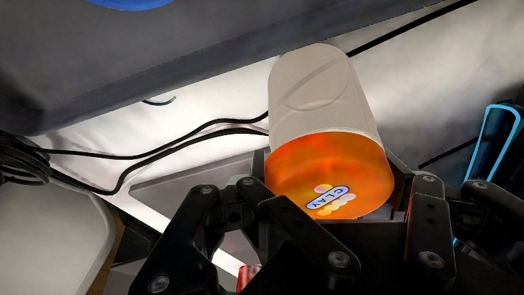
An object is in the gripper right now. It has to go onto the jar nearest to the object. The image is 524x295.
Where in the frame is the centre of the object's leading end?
(321, 171)
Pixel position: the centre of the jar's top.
(326, 165)
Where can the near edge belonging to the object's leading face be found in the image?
(313, 132)
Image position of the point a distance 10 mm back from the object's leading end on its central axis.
(324, 185)
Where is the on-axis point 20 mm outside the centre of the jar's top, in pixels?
(332, 195)
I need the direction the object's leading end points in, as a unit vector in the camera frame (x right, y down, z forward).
[-0.01, -0.78, 0.63]
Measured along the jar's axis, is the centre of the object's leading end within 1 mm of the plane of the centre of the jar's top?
no
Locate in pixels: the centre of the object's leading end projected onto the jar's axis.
(327, 170)
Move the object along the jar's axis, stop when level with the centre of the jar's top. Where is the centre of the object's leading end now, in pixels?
(321, 166)
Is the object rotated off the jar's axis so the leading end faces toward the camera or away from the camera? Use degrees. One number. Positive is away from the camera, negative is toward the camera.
-1
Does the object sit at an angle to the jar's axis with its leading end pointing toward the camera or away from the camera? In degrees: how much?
toward, 1°
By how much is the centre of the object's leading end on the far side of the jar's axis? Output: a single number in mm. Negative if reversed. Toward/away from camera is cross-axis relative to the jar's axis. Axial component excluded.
0.2
